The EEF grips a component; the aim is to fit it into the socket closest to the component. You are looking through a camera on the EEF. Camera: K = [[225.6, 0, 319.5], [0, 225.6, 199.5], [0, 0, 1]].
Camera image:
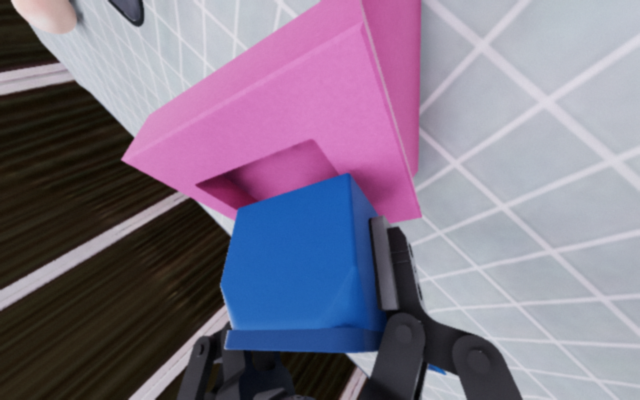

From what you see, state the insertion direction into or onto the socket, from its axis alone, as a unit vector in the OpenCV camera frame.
[0.01, -0.85, 0.53]
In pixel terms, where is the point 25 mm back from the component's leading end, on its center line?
[318, 264]
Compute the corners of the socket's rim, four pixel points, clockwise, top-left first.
[193, 184], [312, 137], [367, 214], [276, 233]
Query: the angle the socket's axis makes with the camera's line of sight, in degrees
59
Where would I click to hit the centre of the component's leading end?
[318, 219]
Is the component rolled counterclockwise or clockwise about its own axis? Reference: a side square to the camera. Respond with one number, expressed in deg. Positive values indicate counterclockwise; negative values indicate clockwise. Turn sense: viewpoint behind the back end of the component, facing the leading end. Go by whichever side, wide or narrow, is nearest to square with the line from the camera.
29
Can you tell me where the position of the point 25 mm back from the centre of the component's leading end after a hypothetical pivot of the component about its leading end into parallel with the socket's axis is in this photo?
[318, 264]
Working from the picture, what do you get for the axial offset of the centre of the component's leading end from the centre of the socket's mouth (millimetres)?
5.5
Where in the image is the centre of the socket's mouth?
[289, 200]
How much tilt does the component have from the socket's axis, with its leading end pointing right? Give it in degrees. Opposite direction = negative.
0
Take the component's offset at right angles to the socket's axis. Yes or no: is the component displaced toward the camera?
No
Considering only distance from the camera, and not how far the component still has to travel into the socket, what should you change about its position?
Move it closer to the camera
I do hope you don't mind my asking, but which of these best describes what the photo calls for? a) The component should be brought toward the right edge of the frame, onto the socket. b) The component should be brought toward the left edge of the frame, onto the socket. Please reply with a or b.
b
